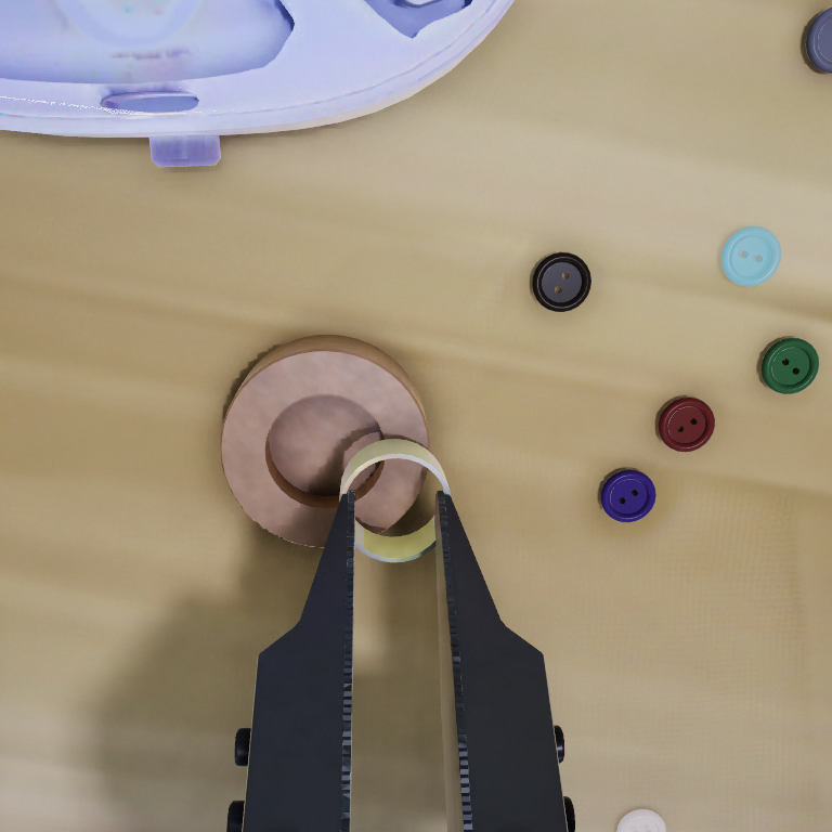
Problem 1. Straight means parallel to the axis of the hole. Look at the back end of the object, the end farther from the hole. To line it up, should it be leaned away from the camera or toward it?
Away

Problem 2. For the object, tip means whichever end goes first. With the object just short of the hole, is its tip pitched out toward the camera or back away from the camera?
Back away from the camera

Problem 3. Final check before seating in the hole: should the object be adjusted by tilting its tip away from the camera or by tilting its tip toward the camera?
It should be adjusted by tilting its tip 4° toward the camera.

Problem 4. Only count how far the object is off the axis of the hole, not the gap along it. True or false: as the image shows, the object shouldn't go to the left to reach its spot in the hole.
False

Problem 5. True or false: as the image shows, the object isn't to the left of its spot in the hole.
True

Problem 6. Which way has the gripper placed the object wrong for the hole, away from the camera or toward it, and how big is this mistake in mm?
Away from the camera, 6 mm.

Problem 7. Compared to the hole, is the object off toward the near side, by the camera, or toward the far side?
Toward the far side, 6 mm.
